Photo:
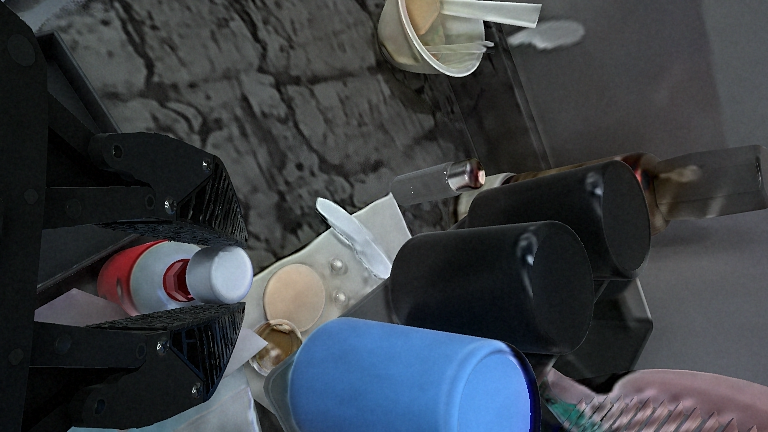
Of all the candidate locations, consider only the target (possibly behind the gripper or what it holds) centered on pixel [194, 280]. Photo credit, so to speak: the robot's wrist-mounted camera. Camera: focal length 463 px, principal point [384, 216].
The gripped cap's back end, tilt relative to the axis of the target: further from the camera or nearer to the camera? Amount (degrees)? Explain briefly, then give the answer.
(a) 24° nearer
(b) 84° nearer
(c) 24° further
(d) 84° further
If it were straight, the gripped cap would be seen about 19° from end-on
It's seen about 43° from end-on
Its back end leans 43 - 19 = 24° further from the camera, so its leading end points nearer to the camera
Answer: c
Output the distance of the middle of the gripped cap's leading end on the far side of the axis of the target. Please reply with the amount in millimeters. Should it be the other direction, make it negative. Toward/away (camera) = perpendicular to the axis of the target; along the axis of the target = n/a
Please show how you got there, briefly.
Leading end at [207, 275], target at [194, 280]
Gap along the axis ≈ 15.8 mm
Pushed straight on, it lands at [194, 275]
Its miss has a component of 0.0 px further from the camera
Scale that way ≈ 2.38 px/mm
Offset = 0.0 / 2.38 = 0.0 mm
Answer: 0.0
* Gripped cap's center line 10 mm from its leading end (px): [225, 274]
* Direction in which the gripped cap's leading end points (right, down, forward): [-0.90, 0.07, 0.43]
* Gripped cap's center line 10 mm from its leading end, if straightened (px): [216, 274]
